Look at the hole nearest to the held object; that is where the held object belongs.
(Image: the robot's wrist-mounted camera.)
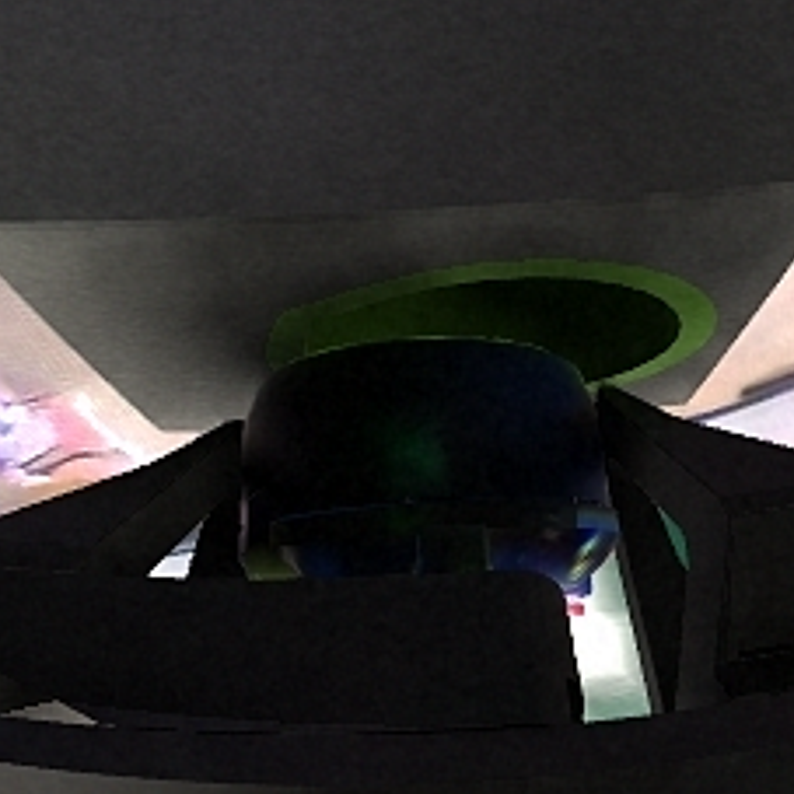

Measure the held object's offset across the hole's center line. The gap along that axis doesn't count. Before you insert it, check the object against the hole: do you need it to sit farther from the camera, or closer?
Closer
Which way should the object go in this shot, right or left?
It should go right.
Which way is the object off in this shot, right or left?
It's off to the left.
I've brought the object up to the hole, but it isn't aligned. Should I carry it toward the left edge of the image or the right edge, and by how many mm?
The right edge, 13.1 mm
